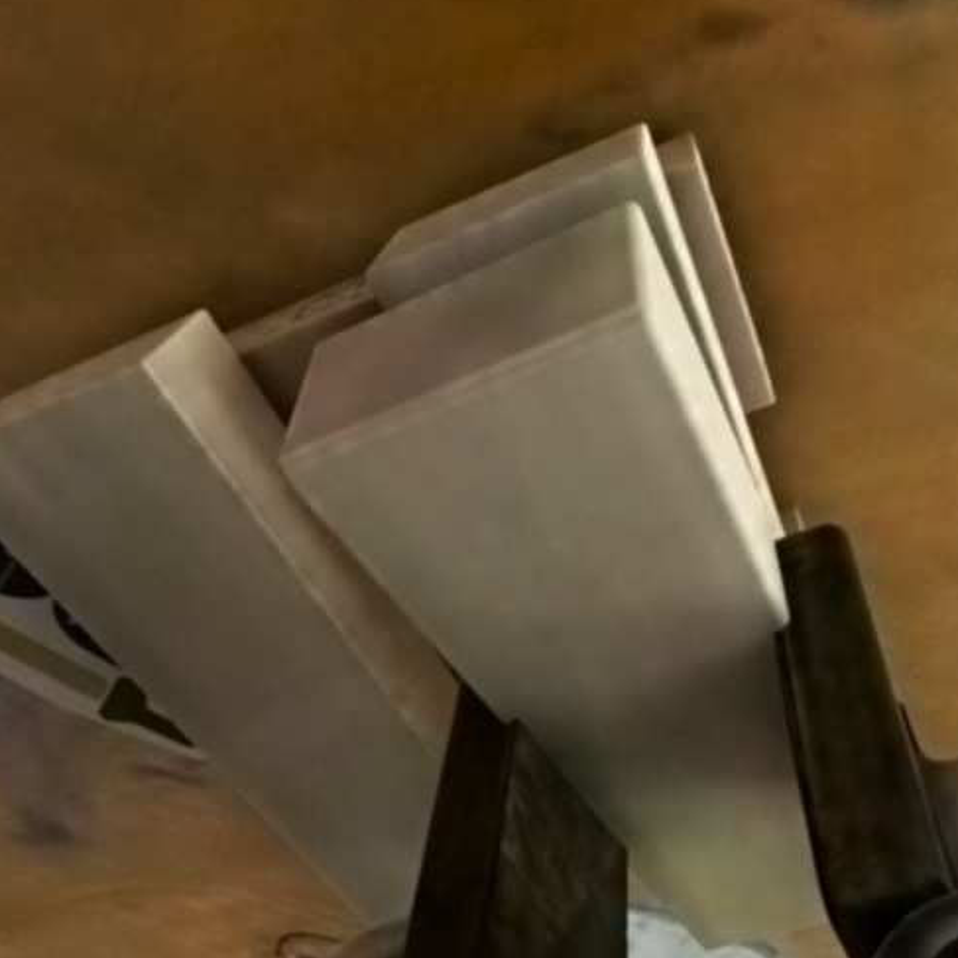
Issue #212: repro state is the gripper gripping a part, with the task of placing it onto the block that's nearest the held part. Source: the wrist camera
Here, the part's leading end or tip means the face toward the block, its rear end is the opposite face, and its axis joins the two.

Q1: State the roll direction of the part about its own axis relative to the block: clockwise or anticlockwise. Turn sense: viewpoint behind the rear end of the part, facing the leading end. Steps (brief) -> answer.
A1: Across its leading end, its midline runs from (558, 667) to (797, 586)
Matched to the block, that would run from (556, 664) to (798, 589)
So it's rolled about 2° anticlockwise
So: Anticlockwise

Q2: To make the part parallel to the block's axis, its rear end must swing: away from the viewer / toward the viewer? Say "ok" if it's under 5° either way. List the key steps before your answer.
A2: If it were straight, the part would be seen about 36° from end-on
It's seen about 46° from end-on
Its rear end leans 46 - 36 = 10° away from the viewer, so its leading end points toward the viewer
So: Toward

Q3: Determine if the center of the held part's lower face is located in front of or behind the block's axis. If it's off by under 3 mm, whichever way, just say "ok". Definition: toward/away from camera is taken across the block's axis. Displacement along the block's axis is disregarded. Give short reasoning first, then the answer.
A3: Leading end at (674, 628), block at (667, 591)
Gap along the axis ≈ 7.2 mm
Pushed straight on, it lands at (672, 586)
Its miss has a component of 5.1 px toward the viewer
Scale that way ≈ 8.3 px/mm
Offset = 5.1 / 8.3 = 0.6 mm
So: ok

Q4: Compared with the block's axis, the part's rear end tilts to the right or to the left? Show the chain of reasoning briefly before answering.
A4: Leading end at (674, 628)
10 mm back along its center line: (683, 709)
If it were straight, that would be at (677, 695)
The difference has a component of 6.0 px to the right
At about 11.46 px/mm, that's 6.0 / 11.46 = 0.5 mm
Its rear end leans asin(0.5 / 10) = 3° that way, so its leading end points to the left
So: Right

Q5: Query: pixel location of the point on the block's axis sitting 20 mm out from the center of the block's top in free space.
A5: (671, 722)
